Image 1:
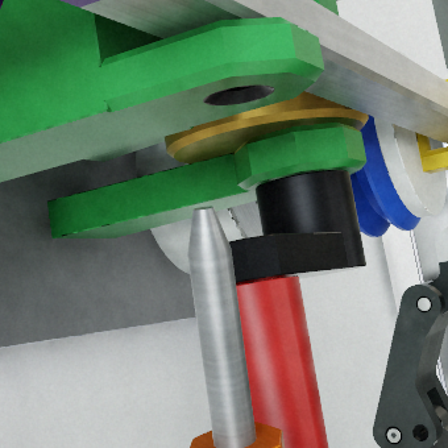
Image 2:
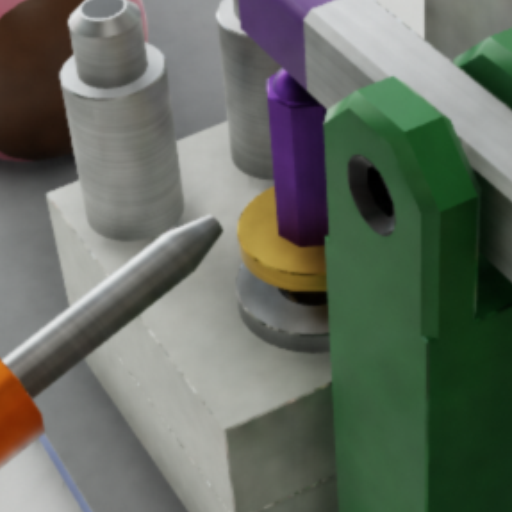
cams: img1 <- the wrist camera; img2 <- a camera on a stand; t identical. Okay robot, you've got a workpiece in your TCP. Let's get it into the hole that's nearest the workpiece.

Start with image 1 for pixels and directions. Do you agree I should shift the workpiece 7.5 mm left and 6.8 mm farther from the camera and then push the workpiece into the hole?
No. That move goes the wrong way. Tilt the workpiece's rear end 15 degrees closer to the camera, pivoting on its leading end. Move the workpiece 7.5 mm right and 6.8 mm farther from the camera. Then guide it straight in.
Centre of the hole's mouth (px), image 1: (239, 95)
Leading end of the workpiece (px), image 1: (203, 208)
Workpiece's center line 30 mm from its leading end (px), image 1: (232, 420)
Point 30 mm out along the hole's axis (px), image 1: (272, 299)
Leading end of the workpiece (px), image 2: (215, 224)
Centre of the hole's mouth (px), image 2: (371, 195)
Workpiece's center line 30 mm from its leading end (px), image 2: (29, 369)
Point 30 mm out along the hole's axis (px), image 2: (147, 288)
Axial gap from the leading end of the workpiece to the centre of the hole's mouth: 16.5 mm
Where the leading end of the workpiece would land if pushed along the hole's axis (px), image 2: (330, 176)
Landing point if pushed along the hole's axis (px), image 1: (185, 91)

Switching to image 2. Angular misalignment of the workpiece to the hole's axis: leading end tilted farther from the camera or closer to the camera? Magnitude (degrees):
Farther, 4 degrees
